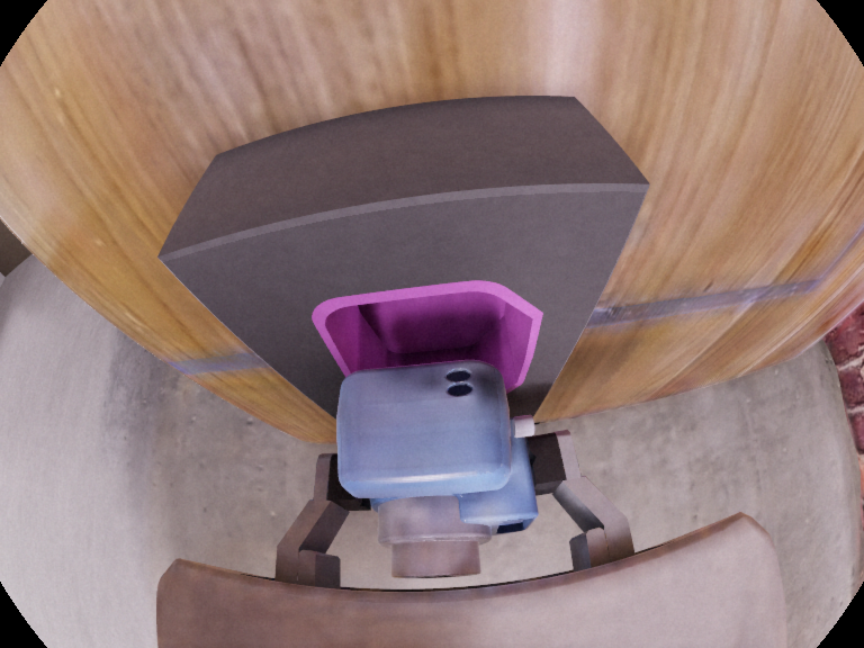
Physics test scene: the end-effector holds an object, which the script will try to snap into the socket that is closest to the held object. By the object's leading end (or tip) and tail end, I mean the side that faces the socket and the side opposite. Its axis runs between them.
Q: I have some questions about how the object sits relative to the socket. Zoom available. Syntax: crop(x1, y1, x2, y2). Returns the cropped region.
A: crop(290, 188, 750, 648)
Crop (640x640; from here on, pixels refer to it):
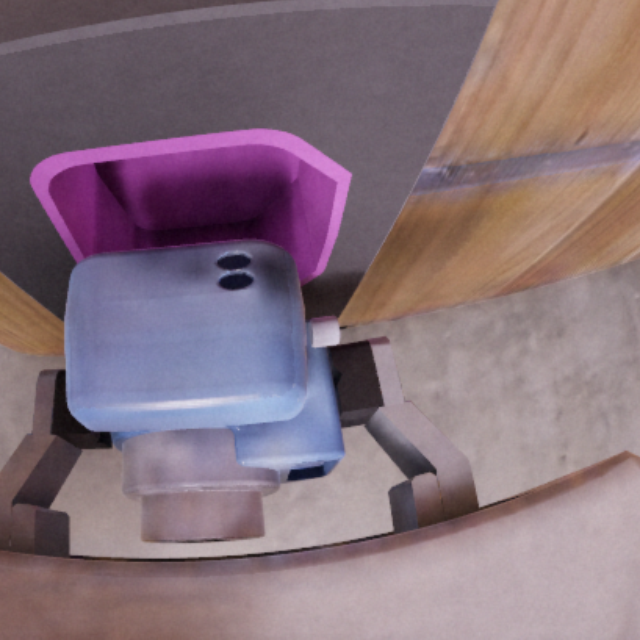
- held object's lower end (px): (211, 336)
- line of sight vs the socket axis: 67 degrees
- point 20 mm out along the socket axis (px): (213, 340)
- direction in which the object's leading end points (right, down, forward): [-0.04, -0.72, 0.69]
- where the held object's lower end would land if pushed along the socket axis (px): (206, 280)

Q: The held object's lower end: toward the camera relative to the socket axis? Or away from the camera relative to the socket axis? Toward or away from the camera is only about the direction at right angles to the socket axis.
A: away

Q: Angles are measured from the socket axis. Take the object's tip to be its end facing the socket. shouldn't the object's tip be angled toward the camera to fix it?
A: yes

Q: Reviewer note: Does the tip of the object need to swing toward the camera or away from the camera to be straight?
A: The tip needs to swing 12° toward the camera.
